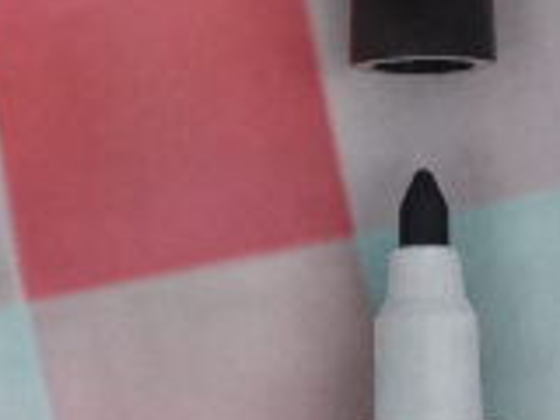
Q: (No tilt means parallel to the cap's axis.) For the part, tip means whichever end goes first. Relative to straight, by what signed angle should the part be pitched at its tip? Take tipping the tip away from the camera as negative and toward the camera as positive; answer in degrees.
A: +7°

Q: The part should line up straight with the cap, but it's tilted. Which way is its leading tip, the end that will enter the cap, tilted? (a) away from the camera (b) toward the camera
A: a
